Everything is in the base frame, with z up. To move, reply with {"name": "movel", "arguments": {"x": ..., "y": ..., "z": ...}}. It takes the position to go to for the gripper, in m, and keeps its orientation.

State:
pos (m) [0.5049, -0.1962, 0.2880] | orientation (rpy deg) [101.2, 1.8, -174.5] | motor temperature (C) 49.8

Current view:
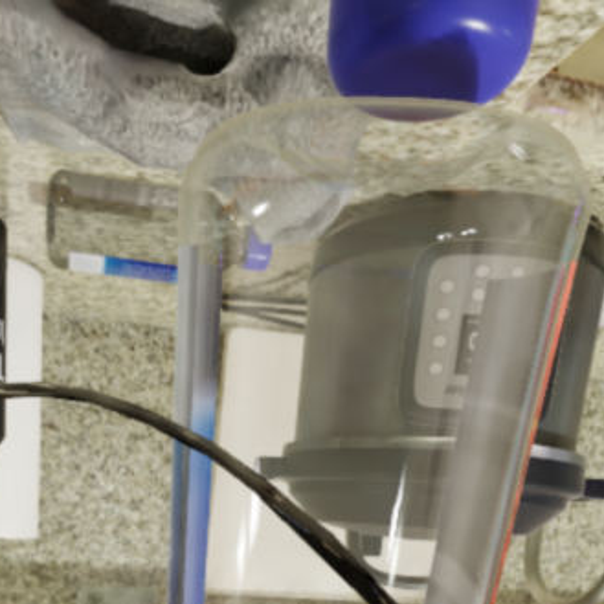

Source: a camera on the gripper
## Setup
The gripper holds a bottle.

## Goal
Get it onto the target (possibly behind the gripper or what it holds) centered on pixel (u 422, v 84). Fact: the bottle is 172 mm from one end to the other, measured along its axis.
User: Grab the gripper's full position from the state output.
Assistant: [0.5049, -0.1962, 0.2880]
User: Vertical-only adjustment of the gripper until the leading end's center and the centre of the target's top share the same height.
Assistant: {"name": "movel", "arguments": {"x": 0.5049, "y": -0.1962, "z": 0.2816}}
